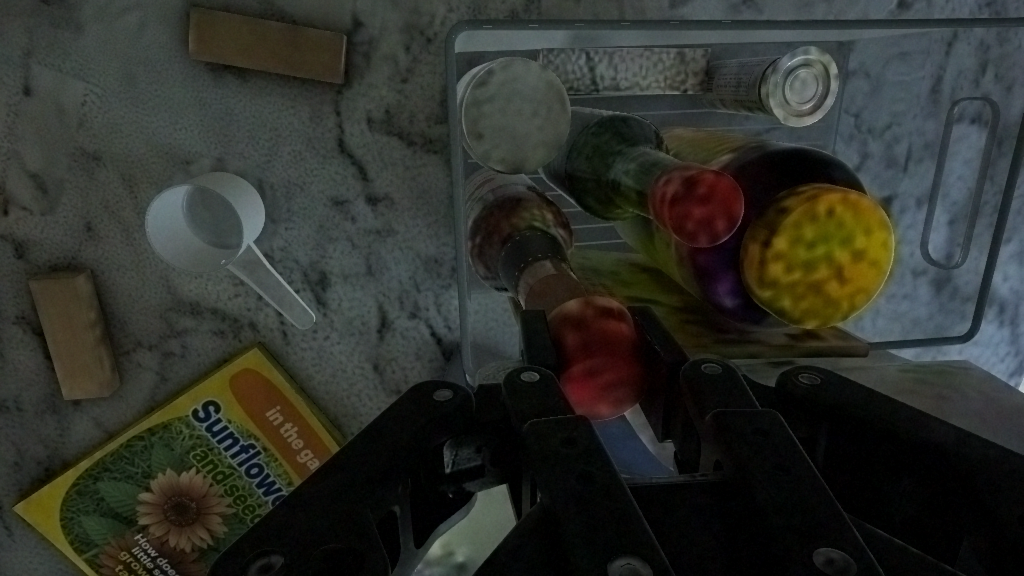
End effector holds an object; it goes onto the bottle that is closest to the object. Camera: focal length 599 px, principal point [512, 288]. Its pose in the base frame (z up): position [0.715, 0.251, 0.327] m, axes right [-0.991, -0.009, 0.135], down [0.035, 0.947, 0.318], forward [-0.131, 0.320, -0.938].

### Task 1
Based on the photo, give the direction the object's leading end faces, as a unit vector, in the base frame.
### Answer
[-0.05, -0.34, -0.94]
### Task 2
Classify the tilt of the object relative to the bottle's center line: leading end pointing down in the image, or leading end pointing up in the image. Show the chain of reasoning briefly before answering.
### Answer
Leading end at [586, 332]
20 mm back along its center line: [599, 386]
If it were straight, that would be at [606, 363]
The difference has a component of 24.5 px down in the image
At about 3.65 px/mm, that's 24.5 / 3.65 = 6.7 mm
Its back end leans asin(6.7 / 20) = 20° that way, so its leading end points up in the image
So: up
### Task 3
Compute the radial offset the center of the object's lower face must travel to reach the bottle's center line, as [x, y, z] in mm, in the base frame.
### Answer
[1.1, 4.4, 0.0]
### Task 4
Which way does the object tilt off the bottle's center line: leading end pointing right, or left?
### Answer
right
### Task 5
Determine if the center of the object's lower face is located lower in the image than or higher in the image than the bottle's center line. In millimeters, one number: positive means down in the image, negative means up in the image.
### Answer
-4.4
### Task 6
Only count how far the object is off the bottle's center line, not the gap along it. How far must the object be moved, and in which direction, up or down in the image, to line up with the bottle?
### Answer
4.4 mm down
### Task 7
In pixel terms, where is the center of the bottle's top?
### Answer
[556, 304]
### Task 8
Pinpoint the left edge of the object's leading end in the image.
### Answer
[539, 332]
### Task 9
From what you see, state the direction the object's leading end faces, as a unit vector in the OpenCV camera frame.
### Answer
[-0.07, -0.62, 0.78]
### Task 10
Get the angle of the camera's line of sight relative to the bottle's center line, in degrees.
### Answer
24 deg
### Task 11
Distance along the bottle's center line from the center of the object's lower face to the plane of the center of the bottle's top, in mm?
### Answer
34.4 mm
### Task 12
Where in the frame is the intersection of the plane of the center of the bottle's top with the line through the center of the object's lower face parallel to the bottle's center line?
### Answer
[560, 291]
